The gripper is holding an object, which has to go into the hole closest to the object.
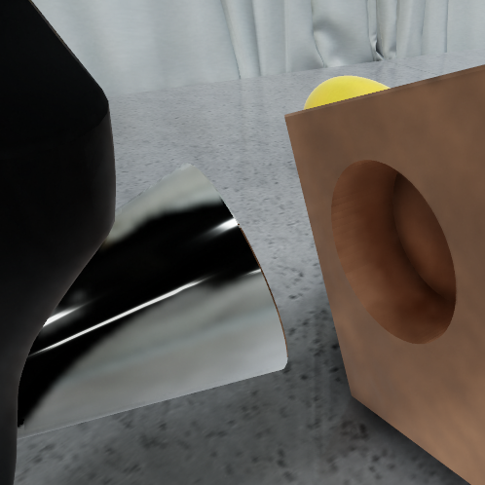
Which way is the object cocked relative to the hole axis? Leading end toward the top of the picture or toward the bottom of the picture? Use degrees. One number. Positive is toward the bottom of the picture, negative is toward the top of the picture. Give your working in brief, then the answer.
Leading end at [230, 269]
30 mm back along its center line: [51, 351]
If it were straight, that would be at [43, 338]
The difference has a component of 13.9 px toward the bottom of the picture
At about 6.49 px/mm, that's 13.9 / 6.49 = 2.1 mm
Its rear end leans asin(2.1 / 30) = 4° that way, so its leading end points toward the top of the picture
Answer: -4
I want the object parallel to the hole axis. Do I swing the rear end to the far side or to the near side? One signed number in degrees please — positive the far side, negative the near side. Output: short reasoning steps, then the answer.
If it were straight, the object would be seen about 76° from end-on
It's seen about 79° from end-on
Its rear end leans 79 - 76 = 3° to the far side, so its leading end points to the near side
Answer: -3
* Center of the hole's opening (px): [384, 255]
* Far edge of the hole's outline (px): [342, 268]
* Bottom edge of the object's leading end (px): [279, 368]
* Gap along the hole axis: 32.9 mm
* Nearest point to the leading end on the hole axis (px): [248, 313]
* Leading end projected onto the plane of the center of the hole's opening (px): [370, 218]
